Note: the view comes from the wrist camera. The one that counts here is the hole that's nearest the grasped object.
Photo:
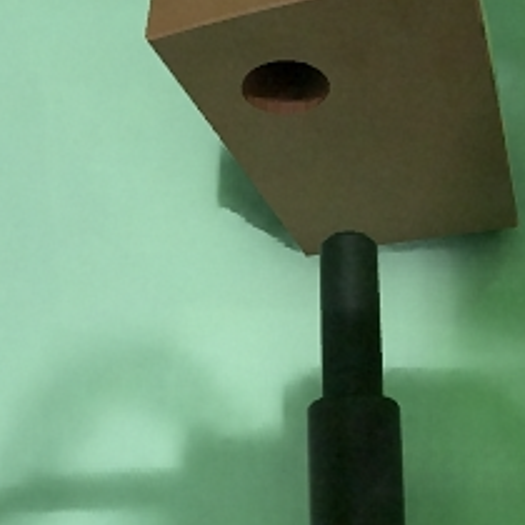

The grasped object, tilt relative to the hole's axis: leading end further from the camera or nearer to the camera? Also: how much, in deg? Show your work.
If it were straight, the grasped object would be seen about 62° from end-on
It's seen about 63° from end-on
Its tail end leans 63 - 62 = 1° further from the camera, so its leading end points nearer to the camera
=> Nearer, 1°
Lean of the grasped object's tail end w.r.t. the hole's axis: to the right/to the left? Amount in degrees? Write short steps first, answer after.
Leading end at (348, 242)
20 mm back along its center line: (352, 384)
If it were straight, that would be at (353, 384)
The difference has a component of 0.8 px to the left
At about 7.97 px/mm, that's 0.8 / 7.97 = 0.1 mm
Its tail end leans asin(0.1 / 20) = 0° that way
=> 0°
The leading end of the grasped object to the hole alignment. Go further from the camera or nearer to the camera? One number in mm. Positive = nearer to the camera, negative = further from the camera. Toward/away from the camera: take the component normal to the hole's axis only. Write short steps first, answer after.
Leading end at (348, 242), hole at (285, 88)
Gap along the axis ≈ 24.9 mm
Pushed straight in, it lands at (343, 96)
Its miss has a component of 8.9 px further from the camera
Scale that way ≈ 4.14 px/mm
Offset = 8.9 / 4.14 = 2.1 mm
=> 2.1
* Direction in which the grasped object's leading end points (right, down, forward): [-0.04, -0.97, 0.22]
